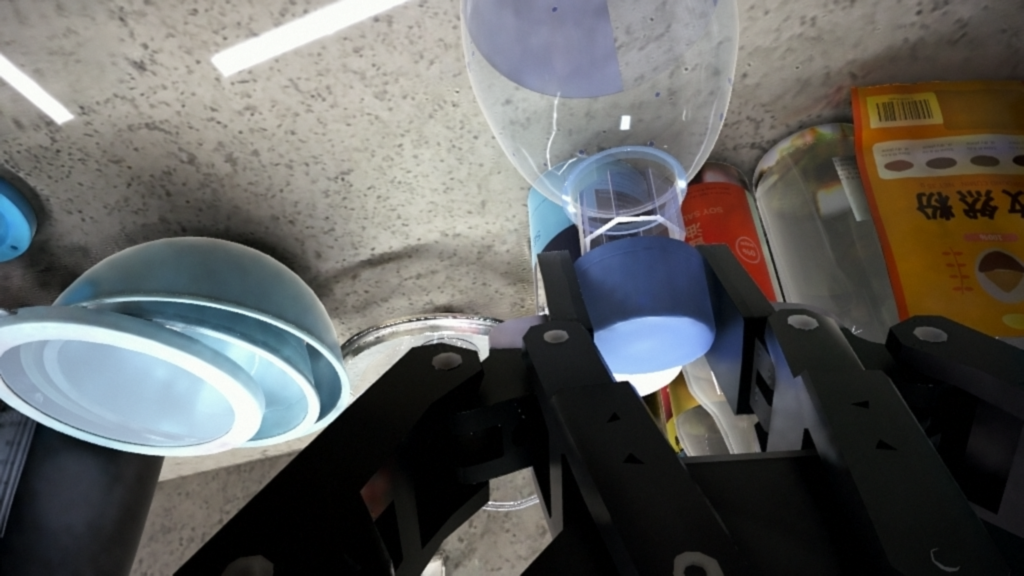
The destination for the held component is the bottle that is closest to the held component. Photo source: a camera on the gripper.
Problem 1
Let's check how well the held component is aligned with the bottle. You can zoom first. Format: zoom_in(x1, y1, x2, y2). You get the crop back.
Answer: zoom_in(510, 160, 720, 370)
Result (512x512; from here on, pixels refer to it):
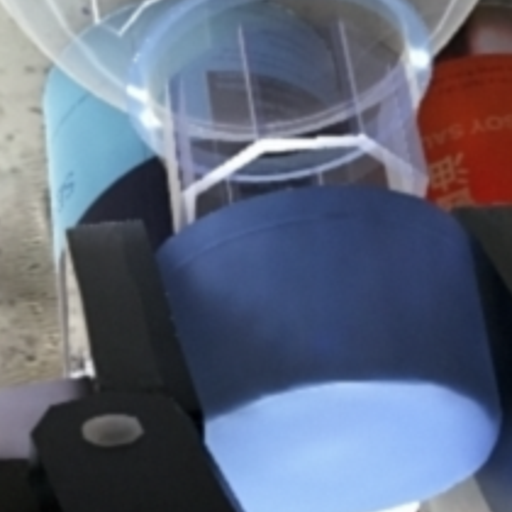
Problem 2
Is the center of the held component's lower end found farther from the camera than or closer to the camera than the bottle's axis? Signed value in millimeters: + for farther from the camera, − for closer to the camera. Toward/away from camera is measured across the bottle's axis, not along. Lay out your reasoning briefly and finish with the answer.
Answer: Leading end at [303, 276], bottle at [300, 217]
Gap along the axis ≈ 8.3 mm
Pushed straight on, it lands at [291, 205]
Its miss has a component of 13.2 px closer to the camera
Scale that way ≈ 6.44 px/mm
Offset = 13.2 / 6.44 = 2.0 mm
Final answer: -2.0
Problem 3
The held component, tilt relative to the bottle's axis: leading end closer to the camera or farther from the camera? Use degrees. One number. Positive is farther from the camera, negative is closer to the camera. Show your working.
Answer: If it were straight, the held component would be seen about 55° from end-on
It's seen about 59° from end-on
Its tail end leans 59 - 55 = 4° farther from the camera, so its leading end points closer to the camera
Final answer: -4
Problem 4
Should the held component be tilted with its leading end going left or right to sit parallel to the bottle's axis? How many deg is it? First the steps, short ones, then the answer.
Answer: Leading end at [303, 276]
10 mm back along its center line: [318, 372]
If it were straight, that would be at [318, 367]
The difference has a component of 1.0 px left
At about 11.46 px/mm, that's 1.0 / 11.46 = 0.1 mm
Its tail end leans asin(0.1 / 10) = 1° that way, so its leading end points right
Final answer: 1° left
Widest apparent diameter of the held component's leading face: 333 px
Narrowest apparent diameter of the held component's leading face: 167 px
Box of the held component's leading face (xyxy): [139, 183, 469, 355]
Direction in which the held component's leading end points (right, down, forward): [-0.05, -0.86, 0.51]
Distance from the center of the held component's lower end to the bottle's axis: 2.1 mm
